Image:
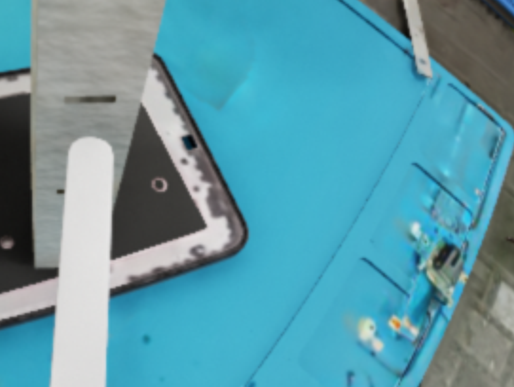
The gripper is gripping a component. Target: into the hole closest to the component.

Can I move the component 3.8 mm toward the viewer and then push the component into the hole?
No. Swing the component's tail end 6.9 degrees to the right, pivoting on its leading end. Then make that move, and slide it straight in.
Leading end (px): [91, 138]
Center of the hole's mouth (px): [89, 99]
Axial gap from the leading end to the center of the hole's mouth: 4.5 mm
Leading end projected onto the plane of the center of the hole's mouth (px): [89, 113]
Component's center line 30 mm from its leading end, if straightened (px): [108, 334]
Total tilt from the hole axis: 7.0 degrees
